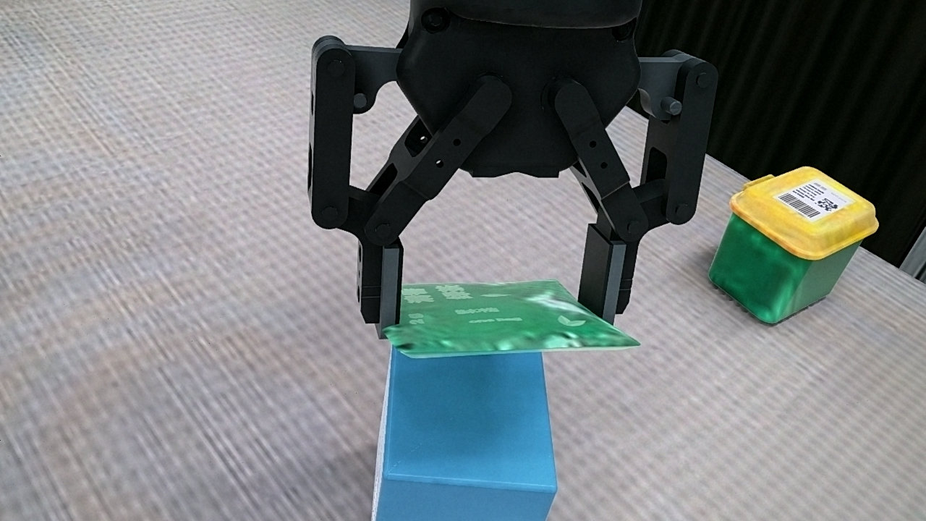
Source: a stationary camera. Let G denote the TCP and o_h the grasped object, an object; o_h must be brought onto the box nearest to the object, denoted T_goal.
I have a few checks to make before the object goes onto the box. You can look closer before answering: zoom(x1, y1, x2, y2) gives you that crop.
zoom(240, 71, 690, 521)
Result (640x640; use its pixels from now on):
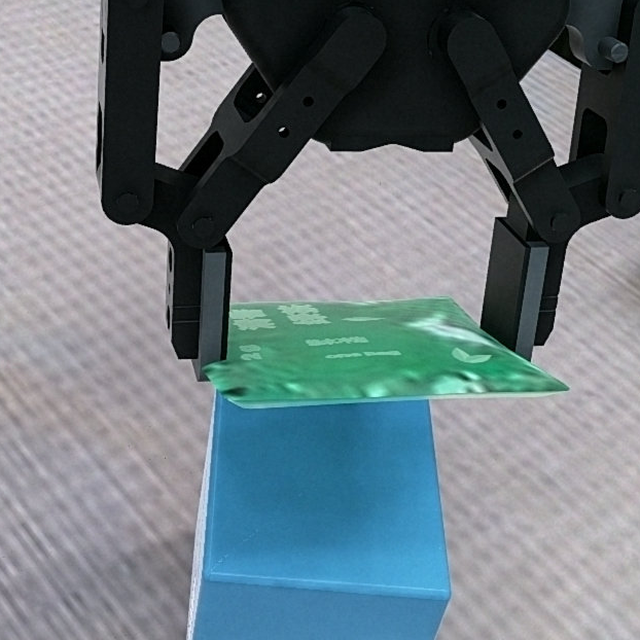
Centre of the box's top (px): (326, 472)
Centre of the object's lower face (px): (349, 352)
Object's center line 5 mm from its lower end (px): (350, 335)
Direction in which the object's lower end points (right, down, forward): [-0.02, 0.98, 0.20]
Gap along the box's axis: 45.3 mm
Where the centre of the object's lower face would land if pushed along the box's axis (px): (324, 462)
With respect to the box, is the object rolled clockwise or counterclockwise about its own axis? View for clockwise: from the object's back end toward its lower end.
Counterclockwise
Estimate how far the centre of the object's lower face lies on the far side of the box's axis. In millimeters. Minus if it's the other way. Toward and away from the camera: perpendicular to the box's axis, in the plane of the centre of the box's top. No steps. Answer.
3.7
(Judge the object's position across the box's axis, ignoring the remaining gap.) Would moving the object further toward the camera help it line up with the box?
Yes
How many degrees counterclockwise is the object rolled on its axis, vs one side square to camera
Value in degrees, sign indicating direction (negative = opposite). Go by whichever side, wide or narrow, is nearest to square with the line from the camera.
14
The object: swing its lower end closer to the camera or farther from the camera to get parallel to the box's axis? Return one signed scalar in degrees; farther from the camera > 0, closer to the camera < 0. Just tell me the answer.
26
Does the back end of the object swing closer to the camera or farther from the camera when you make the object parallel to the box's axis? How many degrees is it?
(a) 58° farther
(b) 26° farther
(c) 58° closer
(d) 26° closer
d
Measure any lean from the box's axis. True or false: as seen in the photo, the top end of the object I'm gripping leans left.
True
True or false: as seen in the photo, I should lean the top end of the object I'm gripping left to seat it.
False
